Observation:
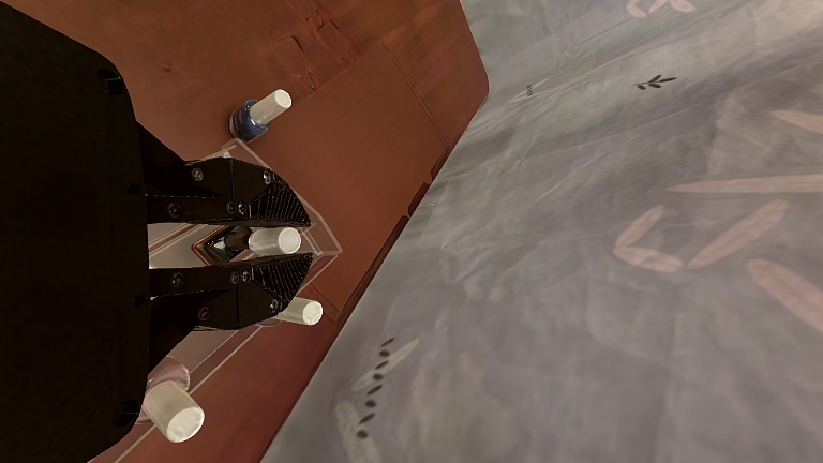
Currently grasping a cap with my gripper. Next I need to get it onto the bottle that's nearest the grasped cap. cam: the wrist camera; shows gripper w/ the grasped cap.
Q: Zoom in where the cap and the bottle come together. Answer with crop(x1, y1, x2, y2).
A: crop(200, 170, 310, 280)
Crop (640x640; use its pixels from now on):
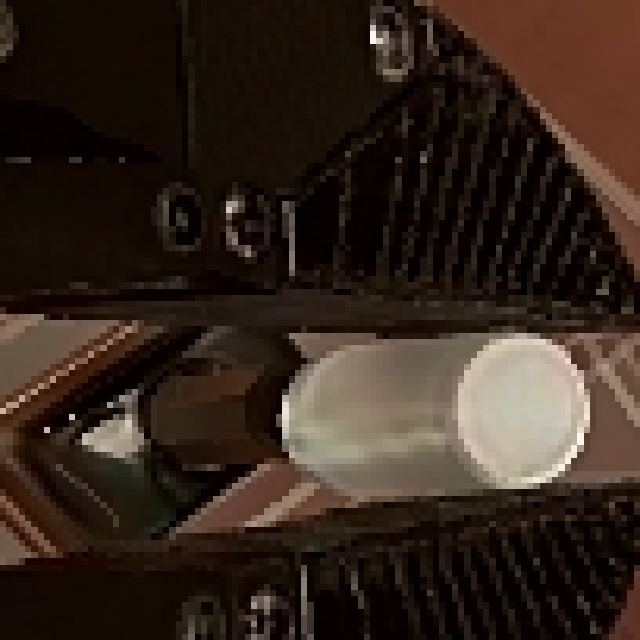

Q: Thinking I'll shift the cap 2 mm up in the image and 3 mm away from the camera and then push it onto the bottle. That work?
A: No. Swing the cap's rear end 5° toward the camera, pivoting on its leading end. Then make that move, and slide it straight on.
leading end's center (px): (356, 421)
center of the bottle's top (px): (296, 410)
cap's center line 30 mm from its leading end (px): (524, 409)
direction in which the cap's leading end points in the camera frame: [-0.83, 0.06, 0.56]
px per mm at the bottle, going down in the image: 8.5
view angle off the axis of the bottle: 23°
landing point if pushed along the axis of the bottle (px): (267, 429)
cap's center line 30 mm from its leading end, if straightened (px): (498, 409)
